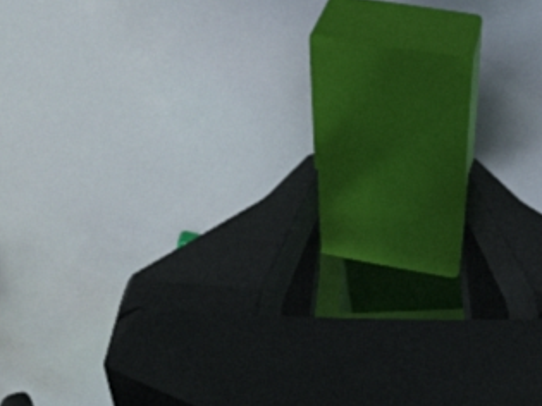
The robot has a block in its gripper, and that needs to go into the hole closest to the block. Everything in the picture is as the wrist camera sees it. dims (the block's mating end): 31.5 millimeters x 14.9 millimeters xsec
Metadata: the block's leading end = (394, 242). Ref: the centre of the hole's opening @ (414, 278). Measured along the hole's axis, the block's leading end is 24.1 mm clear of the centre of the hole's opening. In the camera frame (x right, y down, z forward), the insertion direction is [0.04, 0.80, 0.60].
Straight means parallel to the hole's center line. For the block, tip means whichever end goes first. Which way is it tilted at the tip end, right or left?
left
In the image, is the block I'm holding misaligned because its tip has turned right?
No
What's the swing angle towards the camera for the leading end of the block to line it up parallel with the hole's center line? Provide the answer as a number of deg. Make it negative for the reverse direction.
+1
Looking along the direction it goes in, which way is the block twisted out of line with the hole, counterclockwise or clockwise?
It's twisted 11° clockwise out of line.
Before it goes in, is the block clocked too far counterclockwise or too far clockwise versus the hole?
clockwise
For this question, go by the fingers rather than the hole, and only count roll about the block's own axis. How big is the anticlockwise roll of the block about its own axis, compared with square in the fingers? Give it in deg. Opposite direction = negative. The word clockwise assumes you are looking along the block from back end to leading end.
-12
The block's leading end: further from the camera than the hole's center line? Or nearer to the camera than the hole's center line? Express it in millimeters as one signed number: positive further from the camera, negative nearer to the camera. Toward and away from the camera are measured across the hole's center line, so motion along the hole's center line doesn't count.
-9
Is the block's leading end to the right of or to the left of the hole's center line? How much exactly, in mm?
left, 4 mm
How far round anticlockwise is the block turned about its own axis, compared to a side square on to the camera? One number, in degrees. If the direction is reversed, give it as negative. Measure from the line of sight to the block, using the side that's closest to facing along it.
-8
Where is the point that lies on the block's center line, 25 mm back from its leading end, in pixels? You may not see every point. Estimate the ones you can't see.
(400, 160)
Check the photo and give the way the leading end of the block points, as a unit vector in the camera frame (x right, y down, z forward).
[-0.07, 0.79, 0.61]
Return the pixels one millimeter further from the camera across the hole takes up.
3.1
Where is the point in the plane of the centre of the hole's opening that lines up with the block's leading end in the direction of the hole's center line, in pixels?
(400, 309)
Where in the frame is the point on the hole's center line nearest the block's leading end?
(409, 211)
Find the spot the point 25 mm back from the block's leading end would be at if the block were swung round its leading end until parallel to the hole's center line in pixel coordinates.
(386, 158)
